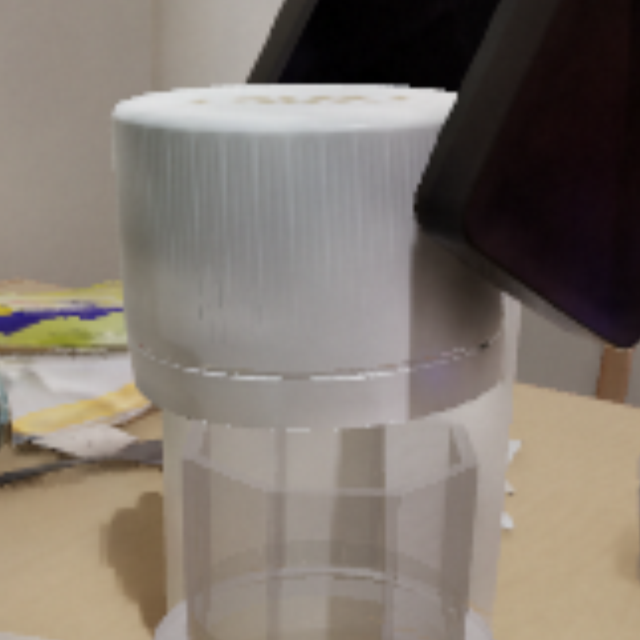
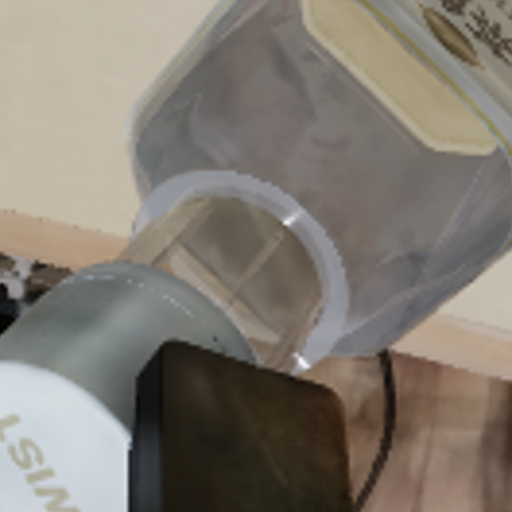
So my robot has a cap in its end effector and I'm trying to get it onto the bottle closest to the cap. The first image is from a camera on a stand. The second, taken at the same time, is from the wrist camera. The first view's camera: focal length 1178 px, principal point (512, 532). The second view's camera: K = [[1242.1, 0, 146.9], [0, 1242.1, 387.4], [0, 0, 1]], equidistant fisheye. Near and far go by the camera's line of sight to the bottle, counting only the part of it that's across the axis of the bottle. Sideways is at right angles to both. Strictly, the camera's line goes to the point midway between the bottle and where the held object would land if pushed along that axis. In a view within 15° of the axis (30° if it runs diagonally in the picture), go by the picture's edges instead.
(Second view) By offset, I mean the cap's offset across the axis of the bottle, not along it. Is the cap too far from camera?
No

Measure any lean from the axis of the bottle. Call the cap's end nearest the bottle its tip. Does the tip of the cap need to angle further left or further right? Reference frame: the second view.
Further left
